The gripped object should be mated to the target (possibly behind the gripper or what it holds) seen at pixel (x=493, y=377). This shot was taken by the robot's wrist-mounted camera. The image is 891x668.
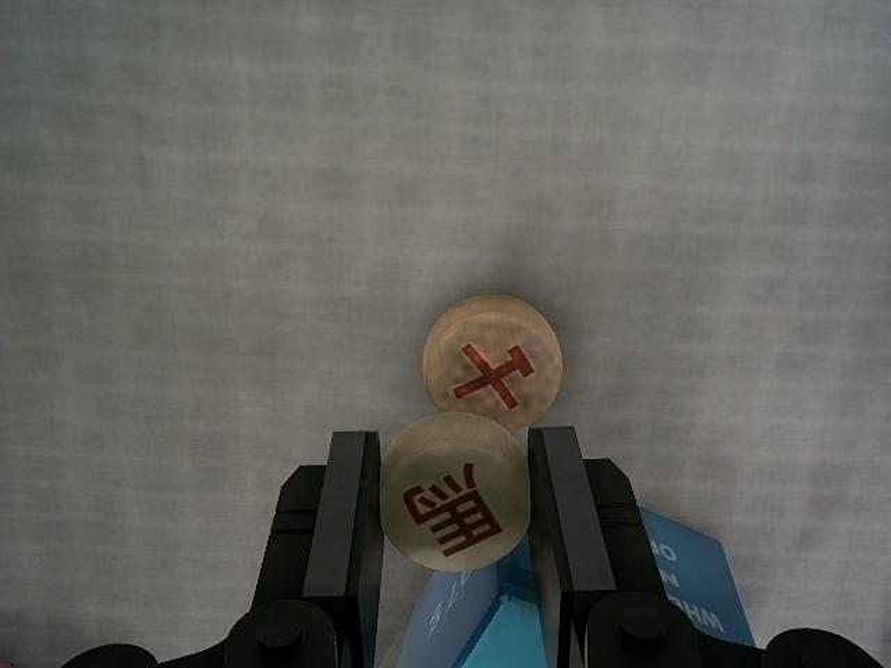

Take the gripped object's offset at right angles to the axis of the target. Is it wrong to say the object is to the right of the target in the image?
Yes

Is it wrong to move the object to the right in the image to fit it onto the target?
No

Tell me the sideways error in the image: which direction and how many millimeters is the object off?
Left, 8 mm

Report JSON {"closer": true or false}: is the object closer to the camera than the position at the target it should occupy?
{"closer": false}

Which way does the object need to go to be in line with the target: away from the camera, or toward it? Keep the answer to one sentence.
It needs to go toward the camera.

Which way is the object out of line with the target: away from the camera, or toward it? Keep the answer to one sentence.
It is out of line away from the camera.
